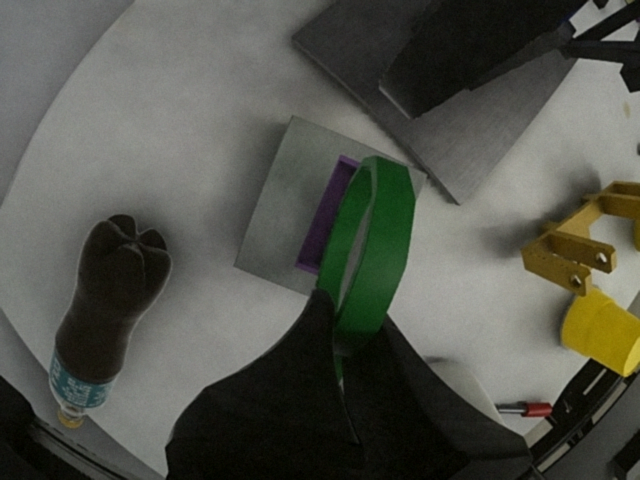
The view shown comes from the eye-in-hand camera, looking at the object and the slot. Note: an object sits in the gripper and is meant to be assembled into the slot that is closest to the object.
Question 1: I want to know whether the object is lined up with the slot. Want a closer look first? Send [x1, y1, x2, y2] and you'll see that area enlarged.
[180, 60, 440, 320]
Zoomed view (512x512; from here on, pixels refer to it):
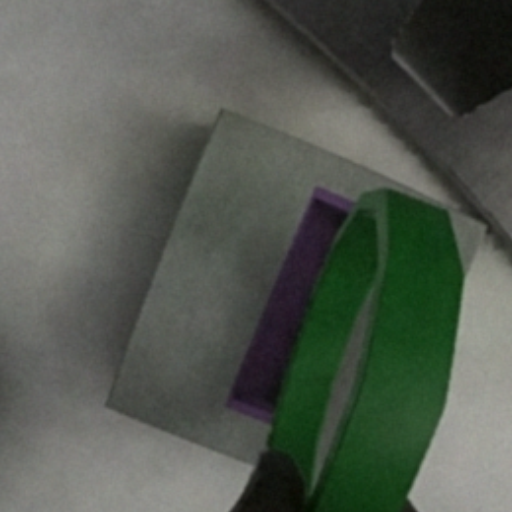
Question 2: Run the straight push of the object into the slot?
Not yet. Swing the object's rear end 3° toward the top of the picture, pivoting on its leading end. Turn it 5° clockwise, as seen from its rear end. Shift the object 3.5 mm to the left and 6.1 mm toward the top of the picture. Then slide it straight in.
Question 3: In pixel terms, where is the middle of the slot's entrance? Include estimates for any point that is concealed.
[301, 311]
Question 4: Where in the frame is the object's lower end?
[319, 342]
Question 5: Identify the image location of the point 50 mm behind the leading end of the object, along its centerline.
[351, 406]
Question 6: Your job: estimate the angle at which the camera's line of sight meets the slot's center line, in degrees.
8°
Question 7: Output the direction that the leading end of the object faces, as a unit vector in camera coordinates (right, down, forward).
[-0.04, -0.24, 0.97]
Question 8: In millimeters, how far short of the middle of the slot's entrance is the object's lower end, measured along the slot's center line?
Hard to tell when looking along the axis: roughly 12 to 29 mm. A side view would settle it.
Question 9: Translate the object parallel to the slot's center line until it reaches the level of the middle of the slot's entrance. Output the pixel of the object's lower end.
[314, 333]
